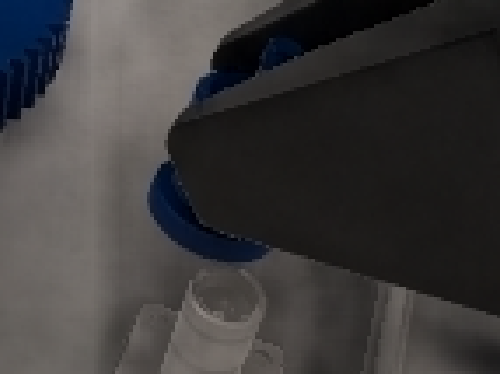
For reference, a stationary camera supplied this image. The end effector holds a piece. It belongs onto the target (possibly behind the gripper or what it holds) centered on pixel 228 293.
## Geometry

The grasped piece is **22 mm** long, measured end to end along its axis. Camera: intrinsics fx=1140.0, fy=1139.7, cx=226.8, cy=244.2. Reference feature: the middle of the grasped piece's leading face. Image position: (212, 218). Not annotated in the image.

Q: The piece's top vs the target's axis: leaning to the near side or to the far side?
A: far side
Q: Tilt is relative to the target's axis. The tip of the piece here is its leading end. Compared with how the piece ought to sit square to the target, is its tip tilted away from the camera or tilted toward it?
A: Toward it
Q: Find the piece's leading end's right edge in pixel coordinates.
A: (275, 244)
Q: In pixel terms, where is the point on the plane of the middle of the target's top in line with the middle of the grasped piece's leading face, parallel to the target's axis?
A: (204, 240)
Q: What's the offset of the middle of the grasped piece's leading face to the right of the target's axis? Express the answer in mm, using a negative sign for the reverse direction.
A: -4
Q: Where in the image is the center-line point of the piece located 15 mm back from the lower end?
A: (262, 103)
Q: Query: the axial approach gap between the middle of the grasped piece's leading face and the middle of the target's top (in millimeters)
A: 3
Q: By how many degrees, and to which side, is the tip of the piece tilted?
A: 4° to the left
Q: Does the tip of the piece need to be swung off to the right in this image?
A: Yes.
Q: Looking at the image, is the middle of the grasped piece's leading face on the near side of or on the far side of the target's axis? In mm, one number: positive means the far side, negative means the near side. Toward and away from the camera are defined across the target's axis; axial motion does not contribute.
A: 6
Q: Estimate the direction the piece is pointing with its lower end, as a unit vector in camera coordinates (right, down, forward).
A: [-0.33, 0.72, 0.61]
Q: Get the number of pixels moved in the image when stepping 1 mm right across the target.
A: 9.8
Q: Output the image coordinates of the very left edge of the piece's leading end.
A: (148, 191)
